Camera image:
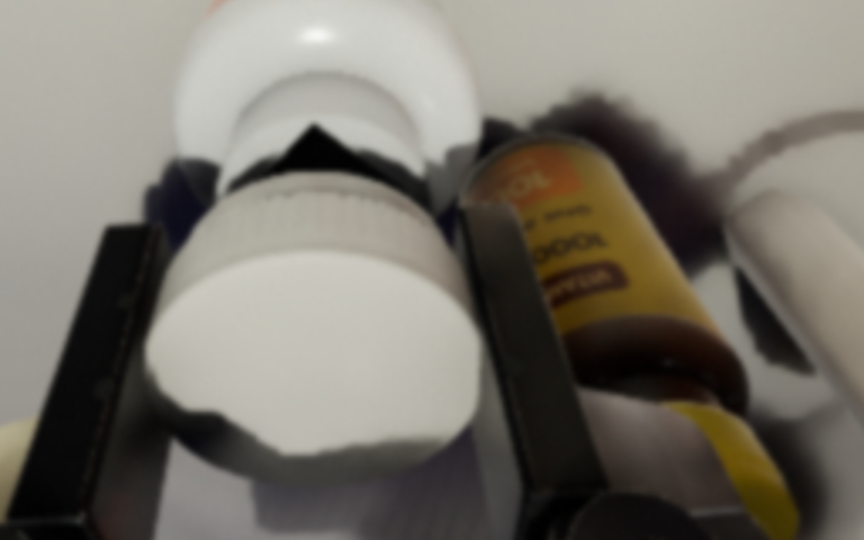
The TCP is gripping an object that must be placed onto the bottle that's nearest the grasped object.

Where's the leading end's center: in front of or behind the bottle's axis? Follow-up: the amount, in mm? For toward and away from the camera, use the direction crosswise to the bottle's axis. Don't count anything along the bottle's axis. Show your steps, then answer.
Leading end at (317, 284), bottle at (323, 210)
Gap along the axis ≈ 12.6 mm
Pushed straight on, it lands at (319, 227)
Its miss has a component of 17.2 px away from the viewer
Scale that way ≈ 5.42 px/mm
Offset = 17.2 / 5.42 = 3.2 mm
Answer: 3.2 mm behind
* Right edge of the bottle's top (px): (431, 214)
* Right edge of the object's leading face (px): (450, 287)
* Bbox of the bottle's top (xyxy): [217, 116, 431, 290]
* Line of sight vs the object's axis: 43°
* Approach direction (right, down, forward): [0.00, -0.51, 0.86]
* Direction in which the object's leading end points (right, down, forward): [-0.02, -0.52, 0.85]
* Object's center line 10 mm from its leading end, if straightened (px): (314, 340)
